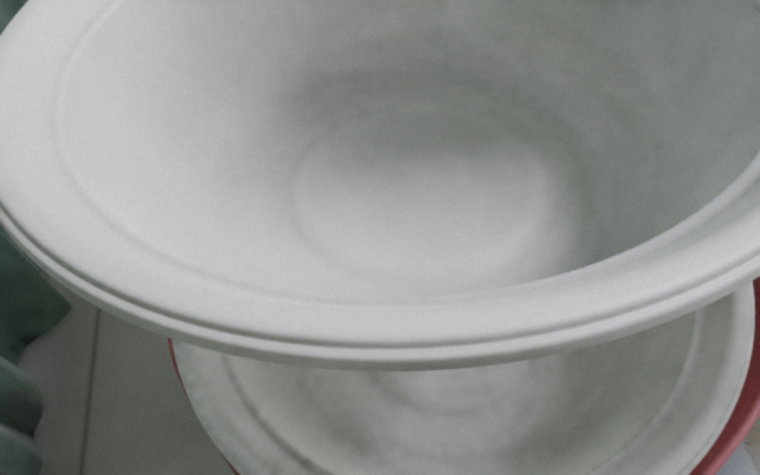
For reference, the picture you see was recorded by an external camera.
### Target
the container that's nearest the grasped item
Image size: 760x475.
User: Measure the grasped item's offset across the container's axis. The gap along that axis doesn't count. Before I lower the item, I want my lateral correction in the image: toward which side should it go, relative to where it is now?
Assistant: The right.

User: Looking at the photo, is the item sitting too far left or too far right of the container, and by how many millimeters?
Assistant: Too far left, 5.8 mm

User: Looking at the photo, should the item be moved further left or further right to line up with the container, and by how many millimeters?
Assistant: Further right, 5.8 mm

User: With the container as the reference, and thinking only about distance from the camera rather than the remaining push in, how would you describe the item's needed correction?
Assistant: Closer to the camera

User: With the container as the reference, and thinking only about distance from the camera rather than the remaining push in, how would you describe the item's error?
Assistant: Further from the camera than the target

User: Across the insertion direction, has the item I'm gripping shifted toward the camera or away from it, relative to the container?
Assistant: It has shifted away from the camera.

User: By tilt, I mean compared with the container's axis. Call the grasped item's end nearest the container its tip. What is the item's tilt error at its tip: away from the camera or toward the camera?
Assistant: The tip is off by 8° toward the camera.

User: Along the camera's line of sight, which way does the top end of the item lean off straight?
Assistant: Away from the camera
